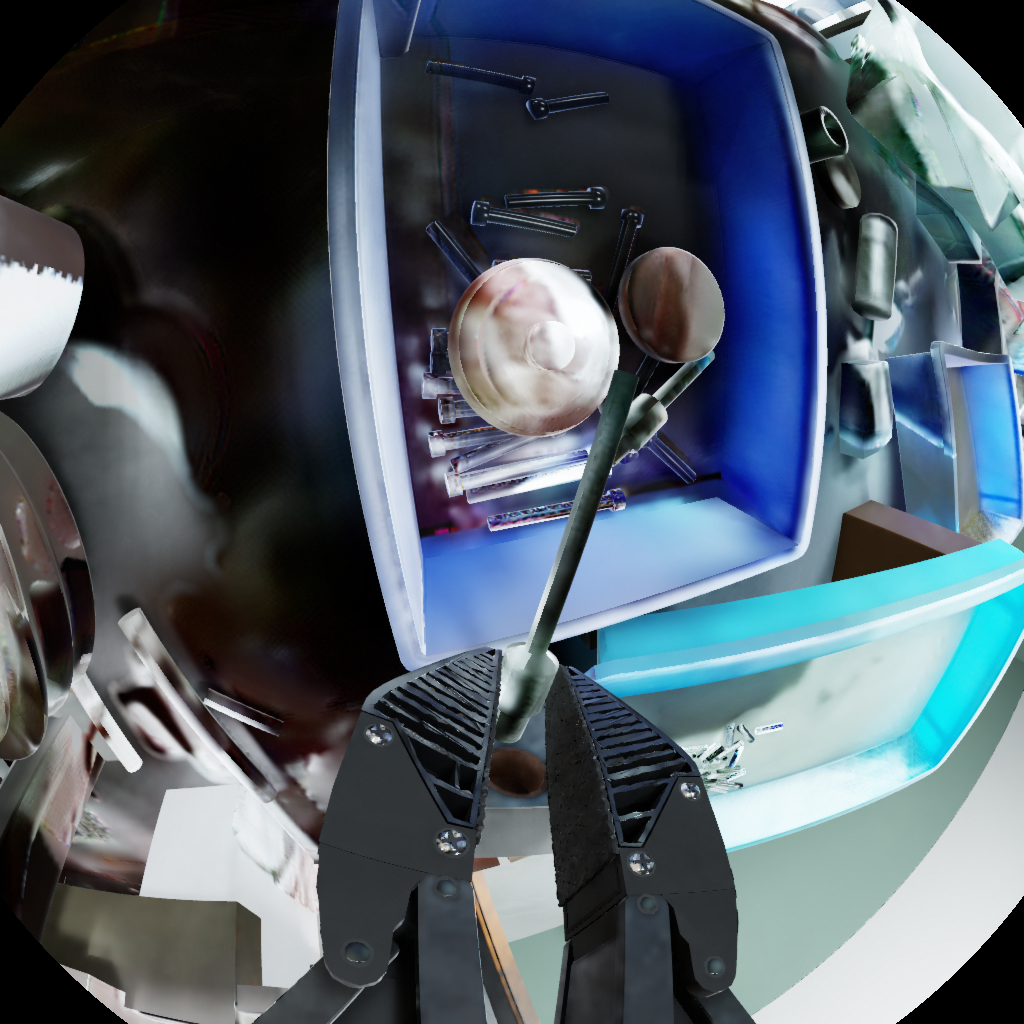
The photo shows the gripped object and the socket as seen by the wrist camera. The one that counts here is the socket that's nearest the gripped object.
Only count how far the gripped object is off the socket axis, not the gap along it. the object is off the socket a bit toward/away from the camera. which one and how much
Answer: away, 8 mm

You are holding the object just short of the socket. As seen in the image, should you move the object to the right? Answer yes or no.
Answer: Yes

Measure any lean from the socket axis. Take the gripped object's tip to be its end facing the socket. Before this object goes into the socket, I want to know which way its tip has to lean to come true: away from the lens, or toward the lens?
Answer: Toward the lens
